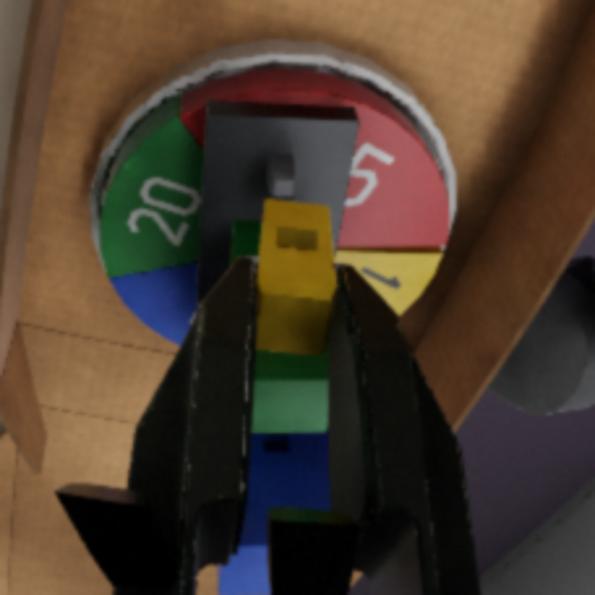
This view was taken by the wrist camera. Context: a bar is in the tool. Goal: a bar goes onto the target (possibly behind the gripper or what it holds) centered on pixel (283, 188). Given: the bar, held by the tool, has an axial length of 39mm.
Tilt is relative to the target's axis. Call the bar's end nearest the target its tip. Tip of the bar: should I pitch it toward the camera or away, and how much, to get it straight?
Toward, 13°
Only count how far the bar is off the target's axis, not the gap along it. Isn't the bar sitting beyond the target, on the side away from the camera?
No
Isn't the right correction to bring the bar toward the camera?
No
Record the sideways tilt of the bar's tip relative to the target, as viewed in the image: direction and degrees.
Right, 5°
